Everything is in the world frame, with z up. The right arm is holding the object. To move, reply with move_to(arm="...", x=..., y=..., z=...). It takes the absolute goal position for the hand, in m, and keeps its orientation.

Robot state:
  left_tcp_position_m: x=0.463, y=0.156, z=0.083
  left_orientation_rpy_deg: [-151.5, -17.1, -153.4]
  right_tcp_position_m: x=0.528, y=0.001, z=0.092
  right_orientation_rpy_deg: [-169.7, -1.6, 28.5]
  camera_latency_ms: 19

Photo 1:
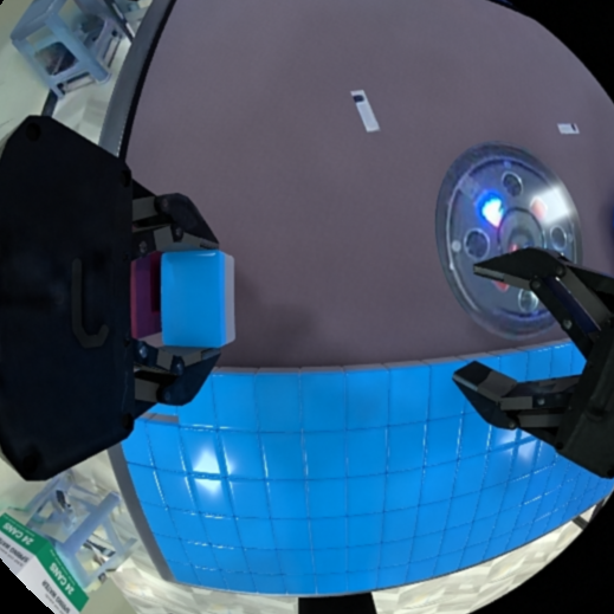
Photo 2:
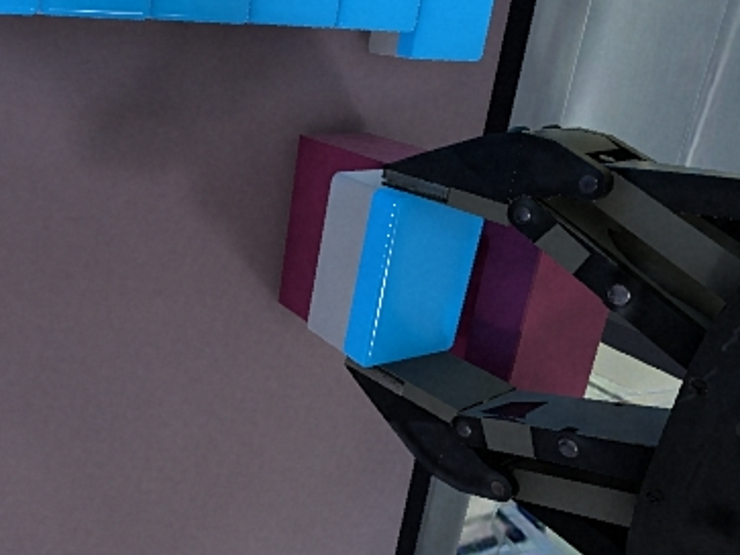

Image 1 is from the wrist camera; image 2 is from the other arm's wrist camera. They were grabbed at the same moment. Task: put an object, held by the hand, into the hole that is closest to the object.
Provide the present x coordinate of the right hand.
0.528
